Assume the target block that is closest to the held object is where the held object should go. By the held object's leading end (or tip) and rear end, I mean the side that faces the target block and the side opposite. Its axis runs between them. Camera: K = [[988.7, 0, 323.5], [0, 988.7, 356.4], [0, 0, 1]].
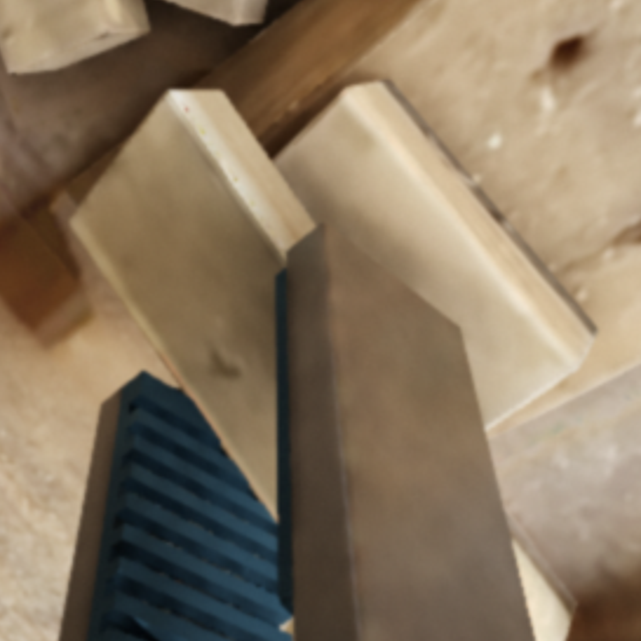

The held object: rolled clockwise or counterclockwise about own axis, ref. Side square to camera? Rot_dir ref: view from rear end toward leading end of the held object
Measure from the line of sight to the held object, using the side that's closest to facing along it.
counterclockwise
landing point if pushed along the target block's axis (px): (289, 306)
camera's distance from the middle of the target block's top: 12.4 cm
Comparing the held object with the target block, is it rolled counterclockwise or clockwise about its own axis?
clockwise
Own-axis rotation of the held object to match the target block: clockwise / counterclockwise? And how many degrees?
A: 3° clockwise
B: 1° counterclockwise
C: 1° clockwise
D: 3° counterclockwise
D
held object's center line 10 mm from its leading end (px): (242, 327)
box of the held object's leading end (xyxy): [126, 105, 459, 506]
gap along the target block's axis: 2.5 mm
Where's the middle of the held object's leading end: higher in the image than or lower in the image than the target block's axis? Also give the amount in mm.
lower, 4.6 mm
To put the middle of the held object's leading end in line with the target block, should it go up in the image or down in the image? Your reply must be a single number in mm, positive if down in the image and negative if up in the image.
-4.6
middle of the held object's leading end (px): (280, 311)
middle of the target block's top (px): (392, 284)
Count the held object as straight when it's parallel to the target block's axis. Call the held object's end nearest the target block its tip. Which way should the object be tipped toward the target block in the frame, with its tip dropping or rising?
rising
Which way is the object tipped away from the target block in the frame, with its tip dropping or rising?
dropping
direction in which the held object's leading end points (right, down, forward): [0.43, -0.24, 0.87]
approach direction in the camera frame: [0.39, -0.32, 0.86]
